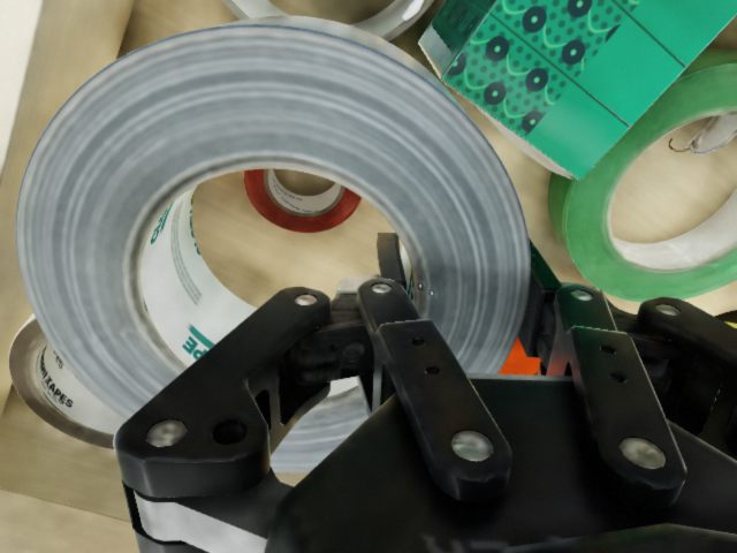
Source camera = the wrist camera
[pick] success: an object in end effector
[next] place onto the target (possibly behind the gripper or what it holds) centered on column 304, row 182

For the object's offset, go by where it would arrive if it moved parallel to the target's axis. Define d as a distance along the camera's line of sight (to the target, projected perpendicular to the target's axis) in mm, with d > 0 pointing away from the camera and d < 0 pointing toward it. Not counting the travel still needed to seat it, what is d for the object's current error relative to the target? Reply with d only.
-3.9

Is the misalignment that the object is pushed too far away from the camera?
No

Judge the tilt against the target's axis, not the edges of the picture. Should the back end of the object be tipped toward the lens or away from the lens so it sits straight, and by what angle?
Away from the lens, 5°

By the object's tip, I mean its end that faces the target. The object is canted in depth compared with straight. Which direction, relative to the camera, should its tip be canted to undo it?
Toward the camera

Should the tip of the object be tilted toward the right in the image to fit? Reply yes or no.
no
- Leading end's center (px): [298, 230]
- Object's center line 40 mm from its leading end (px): [282, 285]
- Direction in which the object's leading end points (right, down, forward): [0.00, -0.48, 0.88]
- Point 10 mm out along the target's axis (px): [303, 191]
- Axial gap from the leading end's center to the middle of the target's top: 49.4 mm
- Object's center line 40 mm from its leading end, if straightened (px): [289, 297]
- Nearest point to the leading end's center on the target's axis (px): [296, 239]
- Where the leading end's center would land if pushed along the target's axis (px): [307, 174]
